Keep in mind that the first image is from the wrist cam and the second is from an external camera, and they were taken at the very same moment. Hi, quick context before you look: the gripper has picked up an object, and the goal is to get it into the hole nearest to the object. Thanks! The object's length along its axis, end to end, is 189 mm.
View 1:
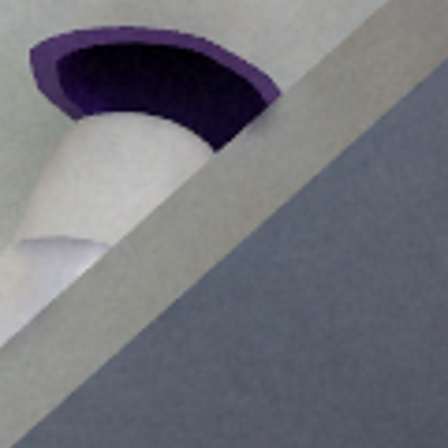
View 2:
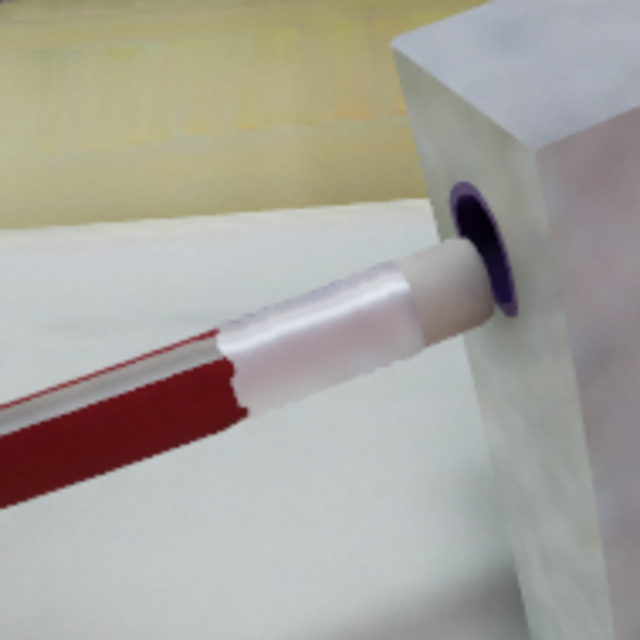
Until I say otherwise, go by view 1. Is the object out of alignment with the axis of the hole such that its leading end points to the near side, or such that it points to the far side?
far side
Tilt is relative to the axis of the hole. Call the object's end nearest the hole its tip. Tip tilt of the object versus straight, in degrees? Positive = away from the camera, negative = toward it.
+2°
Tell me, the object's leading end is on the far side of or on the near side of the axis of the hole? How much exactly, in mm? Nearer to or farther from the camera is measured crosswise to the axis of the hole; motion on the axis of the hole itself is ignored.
far side, 2.6 mm
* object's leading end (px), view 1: (155, 155)
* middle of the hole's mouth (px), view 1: (175, 110)
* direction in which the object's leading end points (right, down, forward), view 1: [0.37, -0.88, 0.29]
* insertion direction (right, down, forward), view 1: [0.37, -0.89, 0.26]
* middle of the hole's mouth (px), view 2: (482, 245)
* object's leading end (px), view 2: (478, 273)
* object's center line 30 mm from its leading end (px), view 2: (77, 424)
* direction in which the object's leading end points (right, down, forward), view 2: [0.93, -0.33, 0.17]
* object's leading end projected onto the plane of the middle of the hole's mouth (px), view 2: (485, 270)
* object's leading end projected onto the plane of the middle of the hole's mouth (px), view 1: (161, 142)
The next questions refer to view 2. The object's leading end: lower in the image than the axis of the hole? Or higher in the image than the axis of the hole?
lower
